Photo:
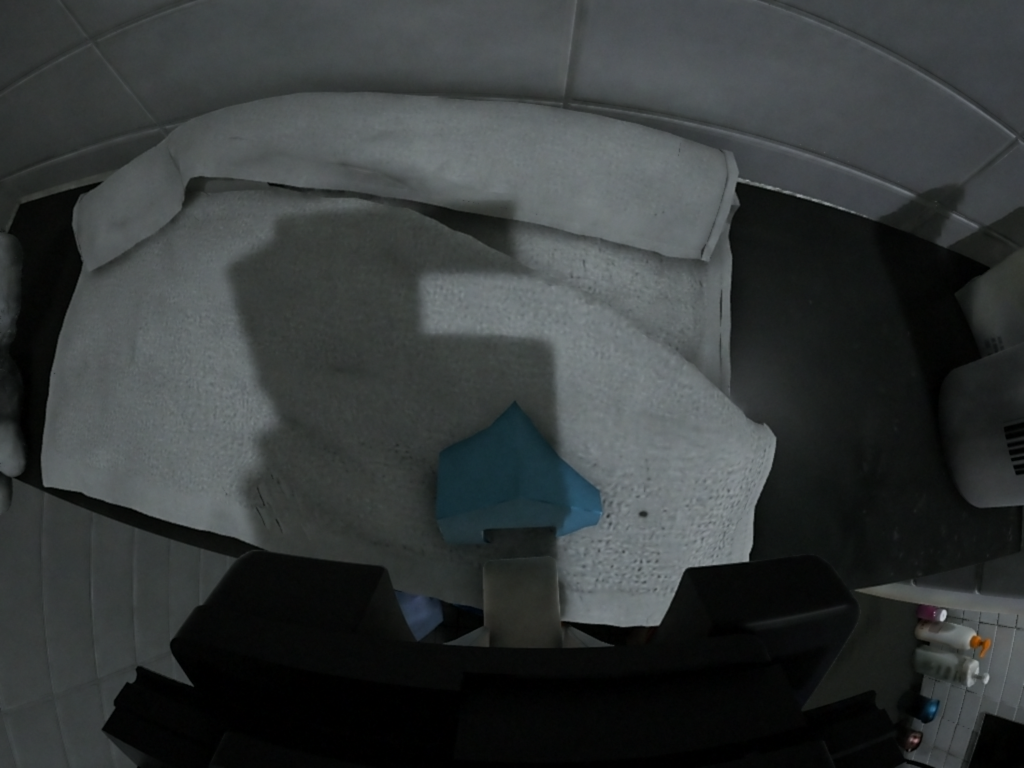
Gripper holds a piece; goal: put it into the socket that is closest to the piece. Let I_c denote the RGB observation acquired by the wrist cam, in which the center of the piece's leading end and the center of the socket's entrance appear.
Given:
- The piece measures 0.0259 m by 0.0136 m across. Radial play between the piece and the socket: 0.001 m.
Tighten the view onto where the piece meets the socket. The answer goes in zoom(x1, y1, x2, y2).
zoom(430, 480, 640, 690)
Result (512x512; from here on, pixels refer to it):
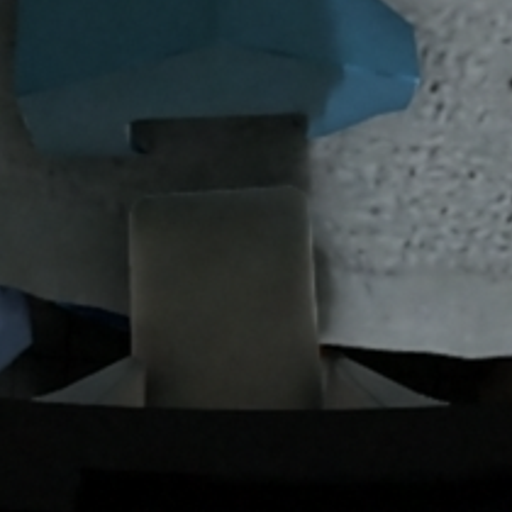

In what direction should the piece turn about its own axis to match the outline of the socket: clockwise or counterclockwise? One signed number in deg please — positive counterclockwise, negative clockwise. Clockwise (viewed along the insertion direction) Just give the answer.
-7

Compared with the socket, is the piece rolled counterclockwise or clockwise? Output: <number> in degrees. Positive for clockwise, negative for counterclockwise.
-7

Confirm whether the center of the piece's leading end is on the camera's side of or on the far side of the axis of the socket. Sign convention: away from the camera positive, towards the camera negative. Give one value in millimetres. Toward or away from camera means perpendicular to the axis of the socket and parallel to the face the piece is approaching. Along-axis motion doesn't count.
-3

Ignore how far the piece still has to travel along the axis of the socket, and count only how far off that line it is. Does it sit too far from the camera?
No.

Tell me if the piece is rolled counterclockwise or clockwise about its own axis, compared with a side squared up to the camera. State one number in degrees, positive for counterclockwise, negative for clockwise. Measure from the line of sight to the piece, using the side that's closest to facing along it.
6

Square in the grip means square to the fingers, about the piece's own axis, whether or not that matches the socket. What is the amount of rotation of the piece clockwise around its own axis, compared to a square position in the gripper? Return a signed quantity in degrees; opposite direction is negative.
-7

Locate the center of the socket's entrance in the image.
[217, 134]

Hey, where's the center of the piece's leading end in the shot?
[221, 198]

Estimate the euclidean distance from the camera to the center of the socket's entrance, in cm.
17.9 cm

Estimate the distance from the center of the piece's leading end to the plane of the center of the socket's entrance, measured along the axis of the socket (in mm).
12 mm

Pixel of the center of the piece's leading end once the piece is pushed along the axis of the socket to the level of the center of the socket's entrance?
[217, 127]

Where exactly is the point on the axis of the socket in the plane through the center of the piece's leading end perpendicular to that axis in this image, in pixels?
[220, 205]

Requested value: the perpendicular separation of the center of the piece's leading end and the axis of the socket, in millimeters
3 mm
